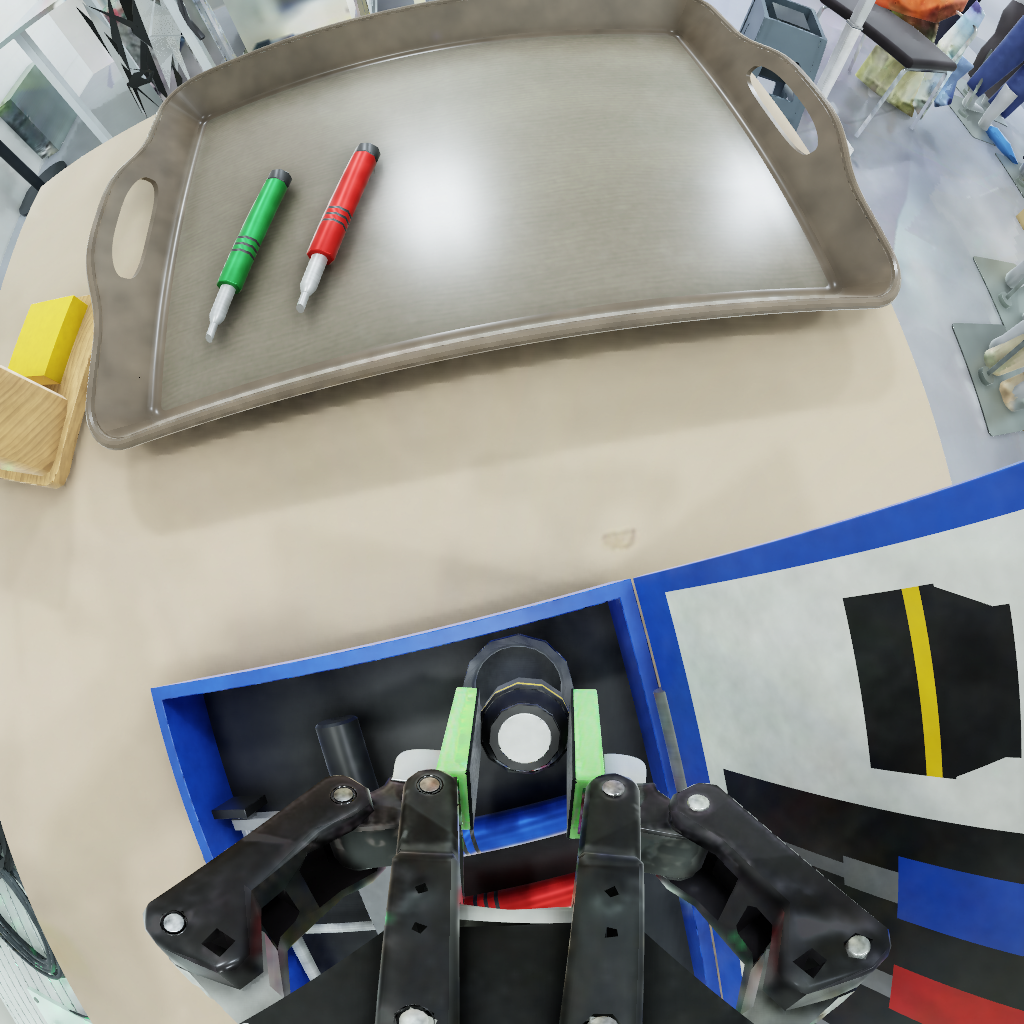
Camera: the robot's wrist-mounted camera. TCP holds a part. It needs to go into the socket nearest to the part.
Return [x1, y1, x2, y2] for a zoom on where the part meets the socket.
[470, 580, 680, 790]
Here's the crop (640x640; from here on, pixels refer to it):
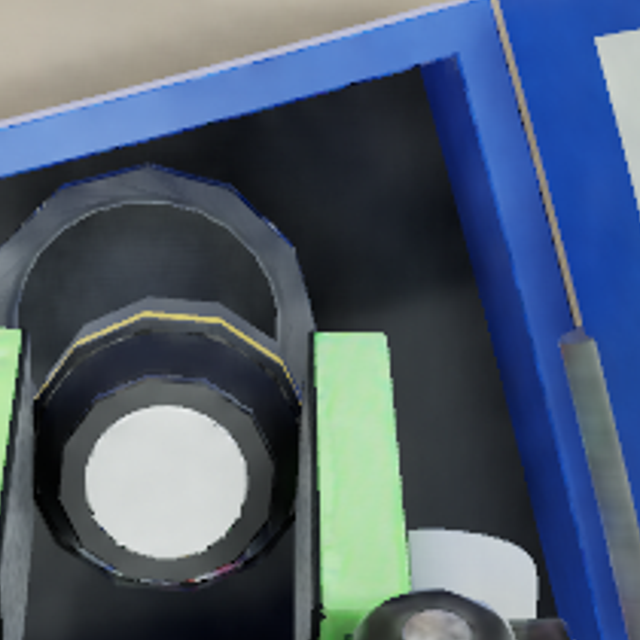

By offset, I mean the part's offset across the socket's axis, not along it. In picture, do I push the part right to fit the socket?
No

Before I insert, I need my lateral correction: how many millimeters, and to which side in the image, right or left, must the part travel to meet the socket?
3.0 mm, left

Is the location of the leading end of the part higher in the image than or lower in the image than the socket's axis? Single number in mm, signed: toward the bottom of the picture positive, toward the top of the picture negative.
7.7

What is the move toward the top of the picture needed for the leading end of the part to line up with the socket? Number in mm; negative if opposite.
7.7

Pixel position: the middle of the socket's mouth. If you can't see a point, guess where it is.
(146, 334)

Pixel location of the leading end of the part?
(171, 423)

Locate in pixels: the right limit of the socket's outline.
(284, 333)

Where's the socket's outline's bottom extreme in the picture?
(146, 465)

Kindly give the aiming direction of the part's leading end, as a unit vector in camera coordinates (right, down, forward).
[0.05, 0.17, 0.98]

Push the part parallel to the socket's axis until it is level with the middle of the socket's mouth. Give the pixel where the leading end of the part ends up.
(172, 398)
